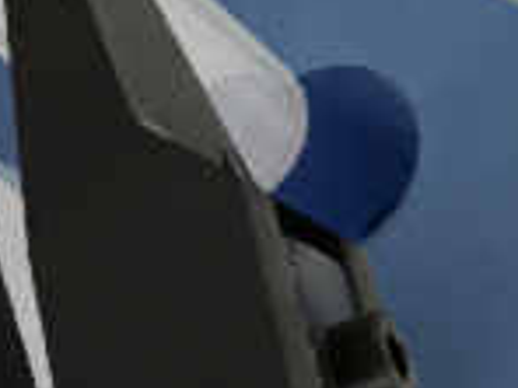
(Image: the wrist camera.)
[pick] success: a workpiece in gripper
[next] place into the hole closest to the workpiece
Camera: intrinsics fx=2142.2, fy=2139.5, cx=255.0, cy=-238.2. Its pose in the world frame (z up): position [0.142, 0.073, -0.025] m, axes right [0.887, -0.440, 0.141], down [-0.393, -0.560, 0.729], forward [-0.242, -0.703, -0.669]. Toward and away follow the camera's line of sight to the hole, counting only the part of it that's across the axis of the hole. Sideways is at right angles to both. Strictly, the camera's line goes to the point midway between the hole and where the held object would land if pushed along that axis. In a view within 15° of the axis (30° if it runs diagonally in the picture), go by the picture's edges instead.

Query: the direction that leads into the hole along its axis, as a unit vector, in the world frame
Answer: [0.00, -1.00, 0.00]
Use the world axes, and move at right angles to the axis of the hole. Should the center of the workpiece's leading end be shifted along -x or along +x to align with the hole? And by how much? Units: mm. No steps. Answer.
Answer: +x, 3 mm
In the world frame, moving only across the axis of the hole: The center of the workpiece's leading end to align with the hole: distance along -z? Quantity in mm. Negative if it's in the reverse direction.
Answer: 2
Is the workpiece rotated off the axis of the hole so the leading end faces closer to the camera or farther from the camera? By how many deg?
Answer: Farther, 4.8 degrees
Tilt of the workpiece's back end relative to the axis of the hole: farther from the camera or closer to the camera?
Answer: Closer
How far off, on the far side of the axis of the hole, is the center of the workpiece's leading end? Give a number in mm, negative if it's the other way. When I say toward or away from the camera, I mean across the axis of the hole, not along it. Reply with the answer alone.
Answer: 0
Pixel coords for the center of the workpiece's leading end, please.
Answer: (234, 130)
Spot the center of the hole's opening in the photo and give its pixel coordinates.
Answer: (322, 159)
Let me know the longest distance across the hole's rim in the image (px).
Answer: 210 px
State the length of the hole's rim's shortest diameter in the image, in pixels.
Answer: 169 px
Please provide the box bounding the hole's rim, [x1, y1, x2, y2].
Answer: [229, 64, 418, 258]
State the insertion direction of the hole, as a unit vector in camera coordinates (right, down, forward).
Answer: [0.44, 0.56, 0.70]
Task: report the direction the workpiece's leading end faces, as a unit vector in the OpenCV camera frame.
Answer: [0.42, 0.49, 0.76]
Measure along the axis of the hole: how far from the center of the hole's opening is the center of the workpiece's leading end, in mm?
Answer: 12 mm
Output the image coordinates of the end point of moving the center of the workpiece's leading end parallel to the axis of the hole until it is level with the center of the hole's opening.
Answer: (296, 190)
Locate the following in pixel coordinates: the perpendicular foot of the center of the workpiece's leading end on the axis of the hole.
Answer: (262, 97)
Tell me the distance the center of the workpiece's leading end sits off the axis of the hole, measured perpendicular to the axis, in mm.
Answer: 3 mm
